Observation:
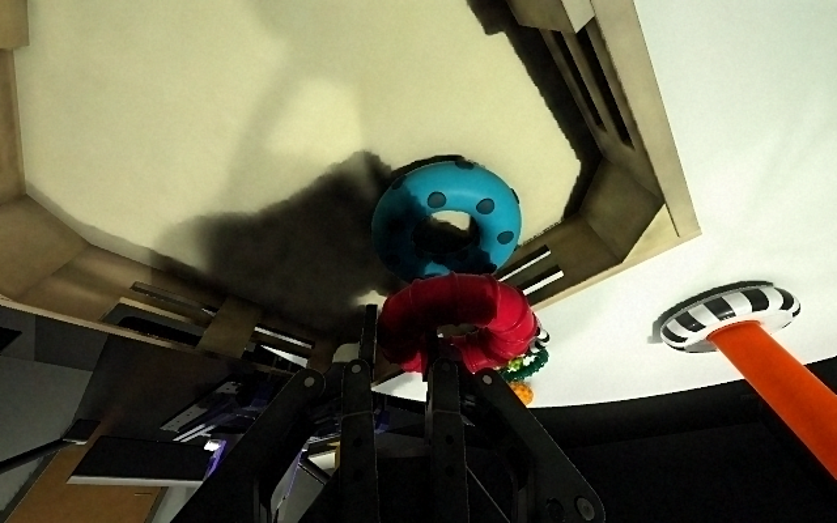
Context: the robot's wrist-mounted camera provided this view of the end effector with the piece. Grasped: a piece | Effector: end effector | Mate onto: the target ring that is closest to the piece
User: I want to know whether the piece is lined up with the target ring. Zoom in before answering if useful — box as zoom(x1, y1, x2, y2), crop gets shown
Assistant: zoom(300, 160, 580, 440)
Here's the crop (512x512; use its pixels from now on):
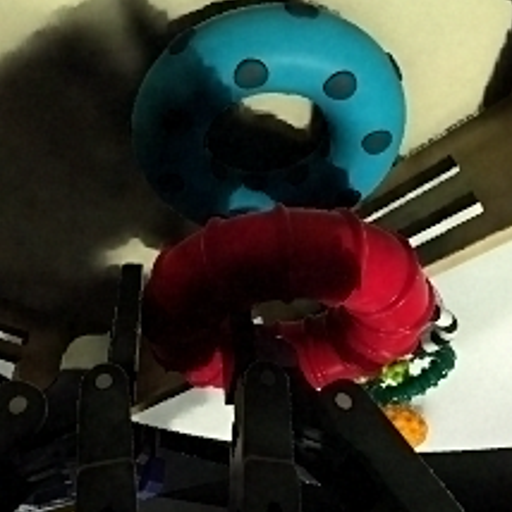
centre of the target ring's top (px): [271, 165]
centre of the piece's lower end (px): [277, 277]
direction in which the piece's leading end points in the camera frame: [-0.02, -0.71, 0.70]
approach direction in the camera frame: [-0.03, -0.70, 0.71]
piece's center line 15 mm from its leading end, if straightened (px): [282, 314]
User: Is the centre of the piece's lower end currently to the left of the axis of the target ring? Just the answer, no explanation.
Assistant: yes
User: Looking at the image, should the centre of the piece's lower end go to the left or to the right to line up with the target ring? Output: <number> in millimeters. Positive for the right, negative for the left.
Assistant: 3.9
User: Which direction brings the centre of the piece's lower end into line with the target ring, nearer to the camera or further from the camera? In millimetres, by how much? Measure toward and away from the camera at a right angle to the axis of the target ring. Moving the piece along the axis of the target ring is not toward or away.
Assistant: 34.2 mm nearer
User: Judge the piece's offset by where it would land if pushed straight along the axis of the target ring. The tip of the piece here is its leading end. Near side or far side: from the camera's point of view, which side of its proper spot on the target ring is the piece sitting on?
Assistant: Far side
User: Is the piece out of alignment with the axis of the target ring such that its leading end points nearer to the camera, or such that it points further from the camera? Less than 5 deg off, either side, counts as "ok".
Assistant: ok
